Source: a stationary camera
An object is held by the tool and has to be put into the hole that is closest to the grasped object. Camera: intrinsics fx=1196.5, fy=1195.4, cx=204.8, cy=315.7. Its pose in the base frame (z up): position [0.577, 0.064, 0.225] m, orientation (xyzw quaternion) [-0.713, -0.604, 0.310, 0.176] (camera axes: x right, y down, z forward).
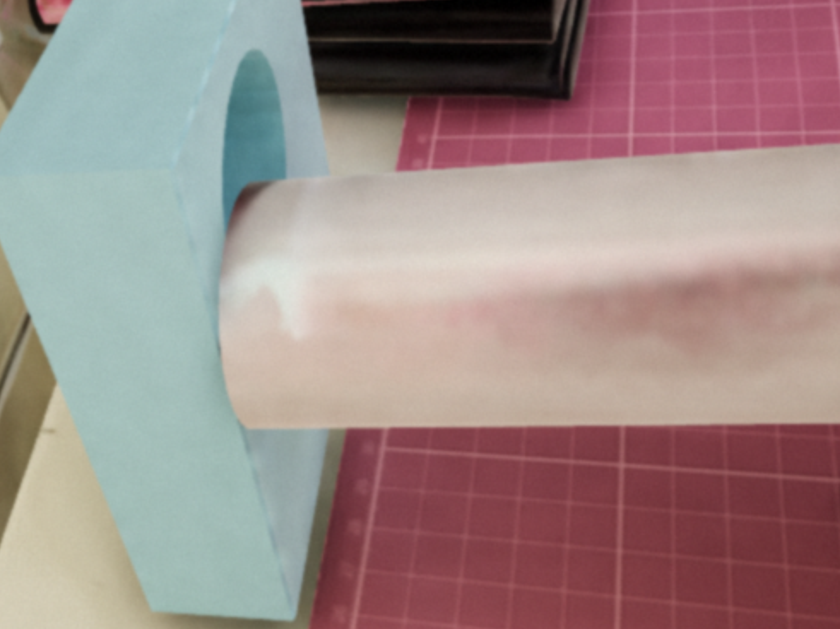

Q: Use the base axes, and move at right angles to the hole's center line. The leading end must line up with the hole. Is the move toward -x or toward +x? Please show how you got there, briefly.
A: Move toward the bottom of the picture ≈ -21.0 mm, along [0.71, -0.19, -0.68]
Move away from the viewer ≈ 7.1 mm, along [-0.65, 0.17, -0.74]
x: -21.0 × 0.71 + 7.1 × -0.65 = -19.5 mm
Answer: -x

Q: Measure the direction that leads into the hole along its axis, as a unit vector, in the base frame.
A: [-0.26, -0.97, 0.00]

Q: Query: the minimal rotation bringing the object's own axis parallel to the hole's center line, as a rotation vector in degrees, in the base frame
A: [-2, 1, 0]

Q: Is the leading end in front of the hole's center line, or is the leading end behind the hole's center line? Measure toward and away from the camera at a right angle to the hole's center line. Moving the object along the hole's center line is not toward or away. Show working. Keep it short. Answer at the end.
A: Leading end at (255, 303), hole at (257, 179)
Gap along the axis ≈ 1.0 mm
Pushed straight in, it lands at (250, 303)
Its miss has a component of 10.3 px toward the viewer
Scale that way ≈ 1.46 px/mm
Offset = 10.3 / 1.46 = 7.1 mm
Answer: In front

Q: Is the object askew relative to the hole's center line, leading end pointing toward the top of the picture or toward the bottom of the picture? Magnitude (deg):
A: 2° down

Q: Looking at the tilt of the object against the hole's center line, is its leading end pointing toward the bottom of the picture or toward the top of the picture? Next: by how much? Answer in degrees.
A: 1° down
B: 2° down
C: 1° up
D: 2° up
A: B

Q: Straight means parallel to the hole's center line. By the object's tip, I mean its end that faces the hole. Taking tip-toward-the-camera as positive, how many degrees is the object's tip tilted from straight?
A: -2 degrees

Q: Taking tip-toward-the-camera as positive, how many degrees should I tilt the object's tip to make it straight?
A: 2 degrees
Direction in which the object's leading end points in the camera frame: [-0.95, 0.03, 0.32]
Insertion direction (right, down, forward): [-0.96, 0.01, 0.29]
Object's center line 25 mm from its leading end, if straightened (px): (405, 301)
